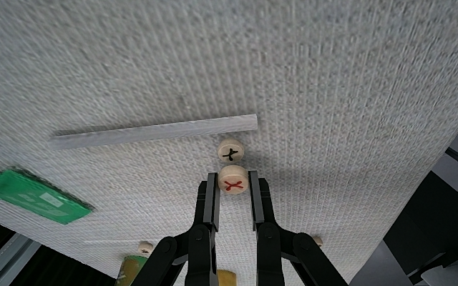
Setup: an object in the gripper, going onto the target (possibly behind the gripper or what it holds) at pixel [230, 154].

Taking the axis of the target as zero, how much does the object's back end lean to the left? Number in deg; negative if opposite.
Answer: 0
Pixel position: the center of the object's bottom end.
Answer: (233, 174)
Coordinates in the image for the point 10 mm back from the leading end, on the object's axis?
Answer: (233, 184)
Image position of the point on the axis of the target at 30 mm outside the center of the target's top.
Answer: (230, 180)
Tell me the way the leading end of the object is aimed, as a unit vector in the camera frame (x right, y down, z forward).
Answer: [0.02, -0.61, 0.79]
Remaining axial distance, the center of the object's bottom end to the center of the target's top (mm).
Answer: 23.9 mm
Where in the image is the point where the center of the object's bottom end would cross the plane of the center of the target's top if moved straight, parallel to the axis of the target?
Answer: (233, 154)
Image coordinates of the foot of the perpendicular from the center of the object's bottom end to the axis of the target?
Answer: (230, 174)
